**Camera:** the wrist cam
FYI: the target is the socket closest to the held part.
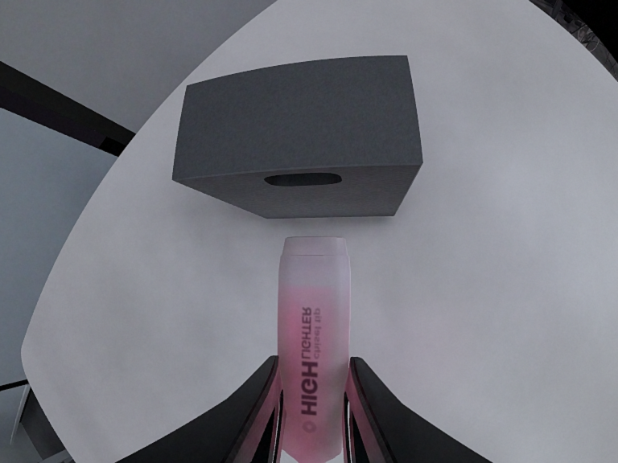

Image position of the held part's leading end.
(315, 237)
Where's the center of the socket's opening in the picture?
(303, 180)
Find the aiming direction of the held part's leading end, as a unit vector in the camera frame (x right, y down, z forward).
[0.01, -0.99, 0.11]
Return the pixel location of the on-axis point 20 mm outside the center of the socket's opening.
(302, 238)
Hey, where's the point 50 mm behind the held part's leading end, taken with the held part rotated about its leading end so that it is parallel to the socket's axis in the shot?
(314, 379)
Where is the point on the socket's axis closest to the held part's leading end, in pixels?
(302, 236)
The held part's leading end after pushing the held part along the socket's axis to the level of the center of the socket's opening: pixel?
(315, 181)
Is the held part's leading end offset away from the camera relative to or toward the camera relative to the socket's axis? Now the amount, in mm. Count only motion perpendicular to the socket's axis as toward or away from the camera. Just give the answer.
Away, 1.6 mm
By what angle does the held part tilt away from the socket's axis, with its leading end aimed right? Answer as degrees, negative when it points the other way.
1
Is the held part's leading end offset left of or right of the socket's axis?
Right
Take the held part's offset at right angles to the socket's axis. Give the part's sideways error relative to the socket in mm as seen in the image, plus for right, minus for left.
+4.3 mm
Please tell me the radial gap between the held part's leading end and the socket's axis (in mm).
4.5 mm
